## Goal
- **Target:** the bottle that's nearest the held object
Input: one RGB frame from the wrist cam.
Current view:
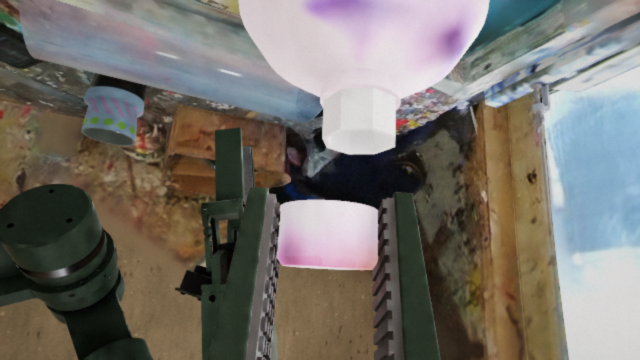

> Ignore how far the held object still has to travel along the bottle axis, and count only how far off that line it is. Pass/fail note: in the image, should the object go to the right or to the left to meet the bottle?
To the right
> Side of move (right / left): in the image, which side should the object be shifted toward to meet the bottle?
Right
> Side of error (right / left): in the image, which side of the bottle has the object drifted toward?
Left
